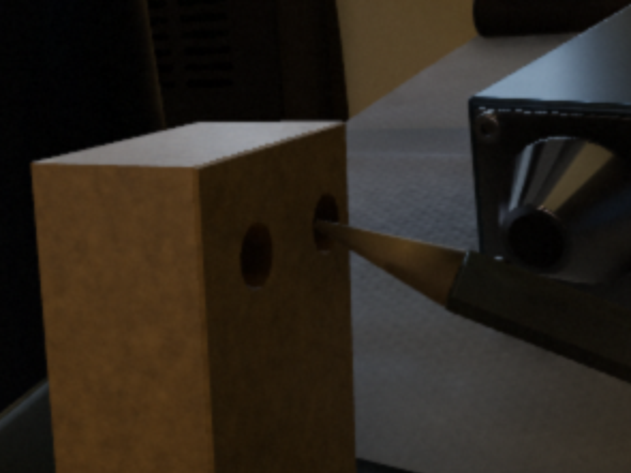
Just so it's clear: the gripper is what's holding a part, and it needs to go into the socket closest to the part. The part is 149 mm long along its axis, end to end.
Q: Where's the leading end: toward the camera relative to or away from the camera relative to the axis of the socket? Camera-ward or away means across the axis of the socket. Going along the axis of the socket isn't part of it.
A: Away
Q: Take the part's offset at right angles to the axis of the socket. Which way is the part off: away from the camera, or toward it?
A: away
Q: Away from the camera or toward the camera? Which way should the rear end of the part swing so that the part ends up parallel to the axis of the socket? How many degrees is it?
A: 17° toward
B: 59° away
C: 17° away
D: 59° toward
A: A
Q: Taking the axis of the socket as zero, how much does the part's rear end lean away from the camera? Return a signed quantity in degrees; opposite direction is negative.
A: 17
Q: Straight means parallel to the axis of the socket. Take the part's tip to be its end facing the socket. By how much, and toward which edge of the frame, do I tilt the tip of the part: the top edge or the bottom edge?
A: 18° toward the bottom edge
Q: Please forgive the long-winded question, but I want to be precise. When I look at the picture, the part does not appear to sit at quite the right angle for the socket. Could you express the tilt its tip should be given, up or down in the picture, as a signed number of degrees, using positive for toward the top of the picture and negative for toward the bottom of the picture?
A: -18°
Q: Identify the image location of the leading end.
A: x=315, y=223
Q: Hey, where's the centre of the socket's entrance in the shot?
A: x=257, y=256
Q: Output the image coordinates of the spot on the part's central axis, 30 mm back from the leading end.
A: x=585, y=328
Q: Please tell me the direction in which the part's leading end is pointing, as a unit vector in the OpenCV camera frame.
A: [-0.88, -0.36, 0.32]
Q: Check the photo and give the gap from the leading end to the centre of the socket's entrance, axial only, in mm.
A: 4.6 mm
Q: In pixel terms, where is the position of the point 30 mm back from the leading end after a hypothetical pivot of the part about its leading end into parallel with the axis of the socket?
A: x=603, y=240
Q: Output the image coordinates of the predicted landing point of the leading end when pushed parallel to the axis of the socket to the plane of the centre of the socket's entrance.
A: x=279, y=221
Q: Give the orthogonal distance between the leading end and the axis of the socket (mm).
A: 6.5 mm
